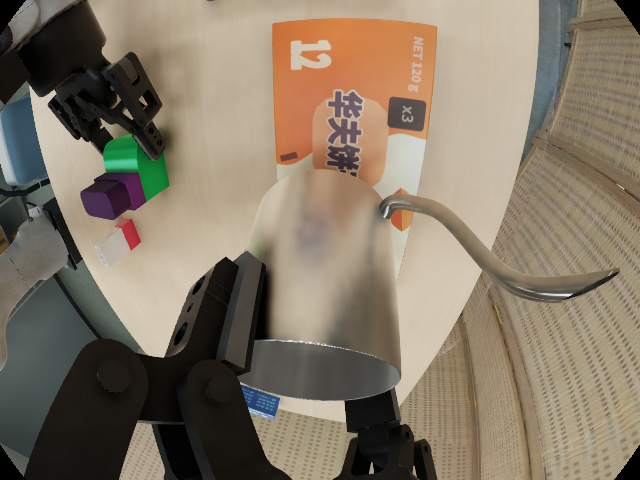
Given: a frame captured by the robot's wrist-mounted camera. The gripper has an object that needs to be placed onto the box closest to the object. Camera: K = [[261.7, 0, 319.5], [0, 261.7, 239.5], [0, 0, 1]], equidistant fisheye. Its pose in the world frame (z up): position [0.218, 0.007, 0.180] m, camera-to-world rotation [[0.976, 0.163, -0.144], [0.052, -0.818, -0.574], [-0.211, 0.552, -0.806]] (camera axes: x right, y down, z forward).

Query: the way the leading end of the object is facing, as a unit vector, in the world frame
[-0.13, 0.13, -0.98]

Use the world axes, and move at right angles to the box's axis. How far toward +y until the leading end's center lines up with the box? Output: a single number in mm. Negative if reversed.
0

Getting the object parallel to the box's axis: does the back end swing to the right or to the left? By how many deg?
left, 9.0 degrees

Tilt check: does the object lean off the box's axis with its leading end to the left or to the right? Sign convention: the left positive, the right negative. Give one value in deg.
9.0

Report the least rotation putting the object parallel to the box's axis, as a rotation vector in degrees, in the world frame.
[-8, -8, 0]

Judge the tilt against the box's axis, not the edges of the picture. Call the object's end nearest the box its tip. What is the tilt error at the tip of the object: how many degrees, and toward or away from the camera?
5.9° toward the camera

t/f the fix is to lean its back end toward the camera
true

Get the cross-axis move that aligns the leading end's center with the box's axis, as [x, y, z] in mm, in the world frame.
[7.8, -0.3, 0.0]

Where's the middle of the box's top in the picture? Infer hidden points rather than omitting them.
[344, 208]

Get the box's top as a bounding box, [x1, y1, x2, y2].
[271, 20, 438, 328]

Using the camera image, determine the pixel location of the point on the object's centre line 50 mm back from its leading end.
[314, 308]

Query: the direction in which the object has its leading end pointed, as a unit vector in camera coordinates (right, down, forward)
[0.08, -0.67, 0.74]

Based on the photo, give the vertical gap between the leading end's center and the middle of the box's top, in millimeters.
27 mm

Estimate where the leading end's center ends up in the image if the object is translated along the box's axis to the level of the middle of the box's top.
[332, 206]

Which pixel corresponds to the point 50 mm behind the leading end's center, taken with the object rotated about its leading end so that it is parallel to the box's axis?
[297, 295]

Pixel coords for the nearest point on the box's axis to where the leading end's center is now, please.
[337, 231]
